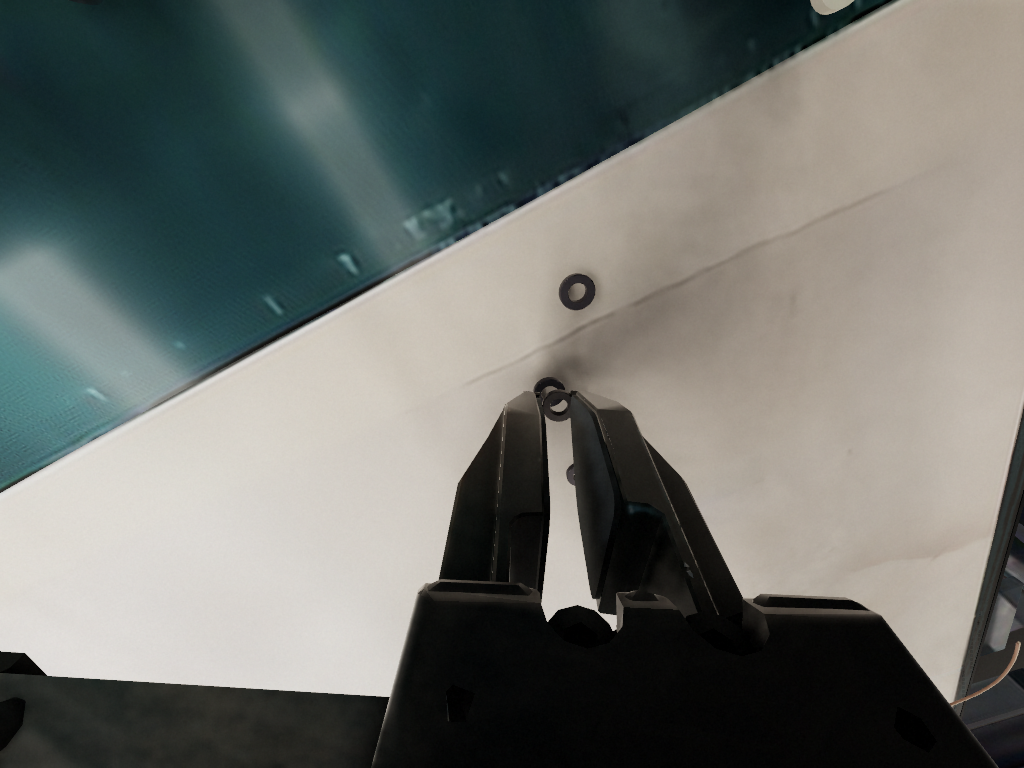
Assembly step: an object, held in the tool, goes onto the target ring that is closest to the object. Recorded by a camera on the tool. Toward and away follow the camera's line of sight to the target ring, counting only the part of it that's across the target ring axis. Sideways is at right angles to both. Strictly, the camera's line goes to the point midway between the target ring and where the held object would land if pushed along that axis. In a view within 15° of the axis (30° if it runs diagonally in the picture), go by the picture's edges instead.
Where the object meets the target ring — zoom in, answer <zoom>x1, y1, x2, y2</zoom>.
<zoom>500, 340, 600, 440</zoom>
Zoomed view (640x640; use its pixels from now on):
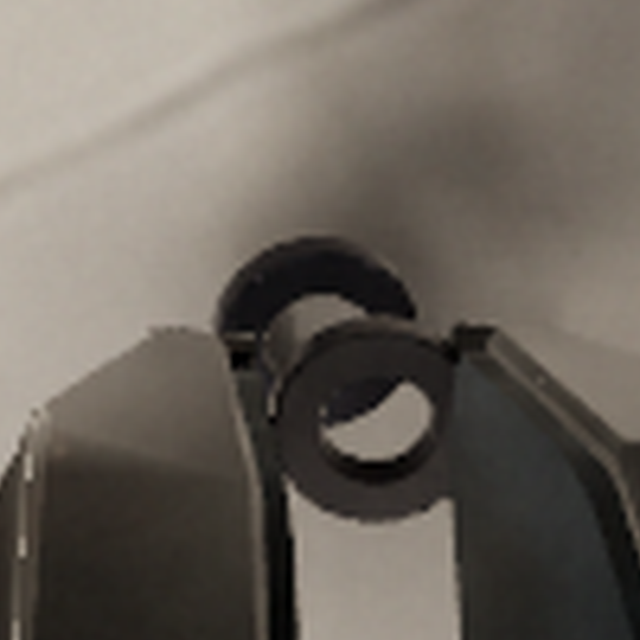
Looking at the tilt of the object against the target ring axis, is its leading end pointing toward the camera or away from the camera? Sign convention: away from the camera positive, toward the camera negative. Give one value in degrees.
9
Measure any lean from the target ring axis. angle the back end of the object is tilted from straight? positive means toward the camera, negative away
+9°
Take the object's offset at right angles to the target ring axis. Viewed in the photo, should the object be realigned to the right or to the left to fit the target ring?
Left
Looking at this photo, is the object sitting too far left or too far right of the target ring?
It's sitting too far right.
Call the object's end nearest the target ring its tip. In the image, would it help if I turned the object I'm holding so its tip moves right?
No
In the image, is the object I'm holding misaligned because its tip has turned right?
Yes
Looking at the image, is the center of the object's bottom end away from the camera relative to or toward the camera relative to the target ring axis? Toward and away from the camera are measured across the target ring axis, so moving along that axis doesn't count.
away
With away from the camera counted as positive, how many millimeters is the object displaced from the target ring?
2.1 mm
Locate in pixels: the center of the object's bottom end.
(374,410)
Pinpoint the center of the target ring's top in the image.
(318,345)
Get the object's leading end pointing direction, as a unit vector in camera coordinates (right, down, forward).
[0.04, -0.37, 0.93]
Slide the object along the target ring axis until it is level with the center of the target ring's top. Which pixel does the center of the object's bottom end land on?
(358,370)
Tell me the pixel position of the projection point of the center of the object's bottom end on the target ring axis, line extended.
(333,384)
